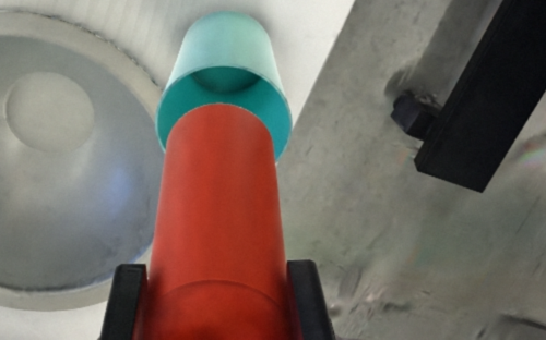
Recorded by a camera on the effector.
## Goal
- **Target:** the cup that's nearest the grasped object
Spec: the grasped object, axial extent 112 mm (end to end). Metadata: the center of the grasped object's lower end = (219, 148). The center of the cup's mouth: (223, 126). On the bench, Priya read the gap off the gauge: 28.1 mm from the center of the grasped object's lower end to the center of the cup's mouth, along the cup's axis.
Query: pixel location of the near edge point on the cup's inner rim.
(226, 66)
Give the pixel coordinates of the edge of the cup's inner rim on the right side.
(289, 129)
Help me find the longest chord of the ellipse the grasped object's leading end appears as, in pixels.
106 px
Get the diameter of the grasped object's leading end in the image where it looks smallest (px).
90 px
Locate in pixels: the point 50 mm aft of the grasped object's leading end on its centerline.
(218, 247)
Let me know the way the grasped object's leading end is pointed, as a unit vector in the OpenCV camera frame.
[0.07, -0.45, 0.89]
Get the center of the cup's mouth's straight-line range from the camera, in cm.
28.6 cm
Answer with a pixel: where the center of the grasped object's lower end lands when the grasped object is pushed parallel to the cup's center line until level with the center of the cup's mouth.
(221, 108)
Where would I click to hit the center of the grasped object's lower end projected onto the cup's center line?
(221, 167)
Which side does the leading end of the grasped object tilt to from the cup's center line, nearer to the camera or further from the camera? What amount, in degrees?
Nearer, 2°
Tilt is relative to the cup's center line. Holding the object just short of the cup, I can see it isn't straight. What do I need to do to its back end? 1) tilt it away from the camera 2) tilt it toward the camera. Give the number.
2
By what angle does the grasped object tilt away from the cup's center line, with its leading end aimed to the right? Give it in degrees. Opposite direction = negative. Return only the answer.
-1
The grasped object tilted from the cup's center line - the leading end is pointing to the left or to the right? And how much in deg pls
Left, 1°
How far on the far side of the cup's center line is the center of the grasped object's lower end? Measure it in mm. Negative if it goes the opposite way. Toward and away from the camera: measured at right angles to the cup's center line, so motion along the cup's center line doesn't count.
-7.2
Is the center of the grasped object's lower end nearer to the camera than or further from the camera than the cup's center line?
Nearer
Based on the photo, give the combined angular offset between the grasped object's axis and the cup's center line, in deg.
2°
